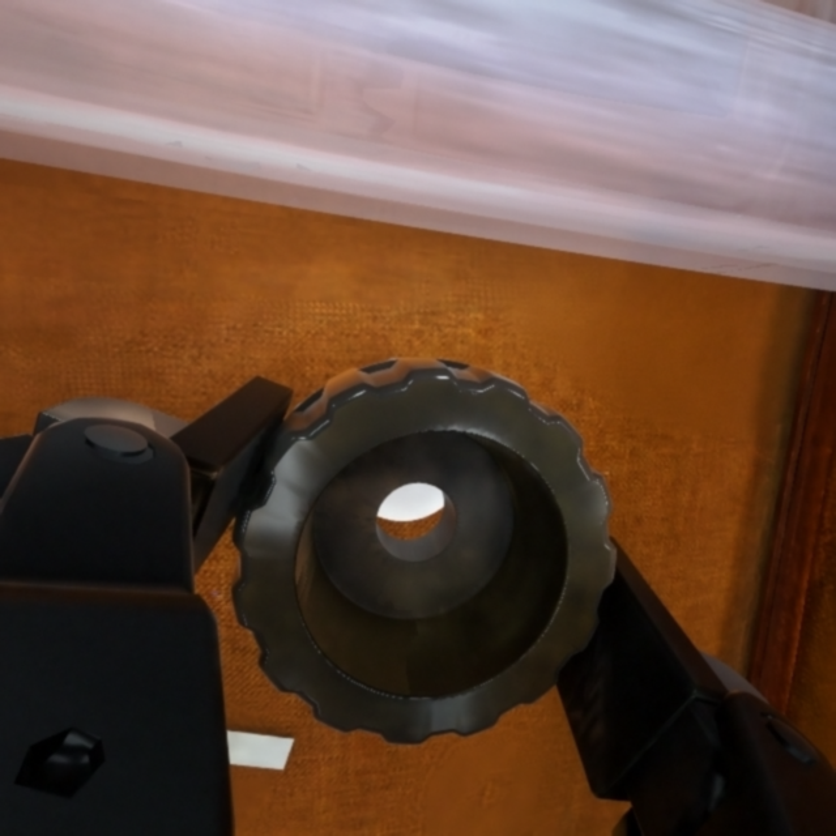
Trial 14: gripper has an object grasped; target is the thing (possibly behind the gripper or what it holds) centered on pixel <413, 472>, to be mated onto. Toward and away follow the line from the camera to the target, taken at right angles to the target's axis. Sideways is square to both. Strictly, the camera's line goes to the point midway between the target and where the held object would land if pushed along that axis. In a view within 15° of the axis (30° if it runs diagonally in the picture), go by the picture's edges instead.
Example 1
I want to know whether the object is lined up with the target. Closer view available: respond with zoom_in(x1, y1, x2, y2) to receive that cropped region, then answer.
zoom_in(190, 270, 620, 700)
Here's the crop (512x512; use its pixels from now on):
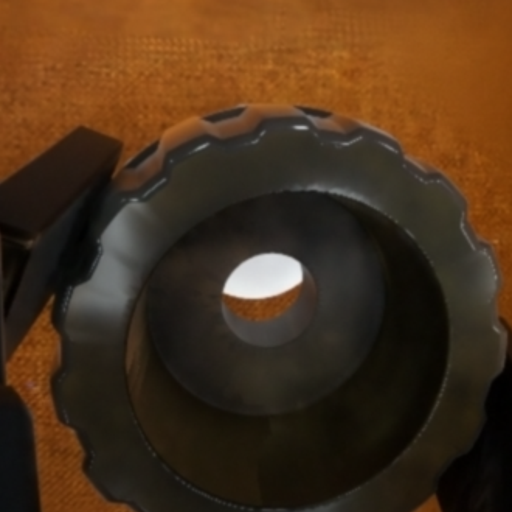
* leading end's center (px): [259, 277]
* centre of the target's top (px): [265, 240]
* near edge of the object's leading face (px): [177, 123]
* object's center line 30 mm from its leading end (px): [292, 350]
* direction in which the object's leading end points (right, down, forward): [-0.16, -0.12, 0.98]
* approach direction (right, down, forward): [-0.17, -0.14, 0.98]
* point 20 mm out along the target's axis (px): [283, 270]
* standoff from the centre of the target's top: 18.6 mm
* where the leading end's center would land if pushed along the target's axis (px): [246, 249]
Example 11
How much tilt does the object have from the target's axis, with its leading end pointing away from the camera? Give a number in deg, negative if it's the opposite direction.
1
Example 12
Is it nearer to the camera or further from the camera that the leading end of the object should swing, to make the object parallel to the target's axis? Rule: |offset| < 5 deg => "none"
none
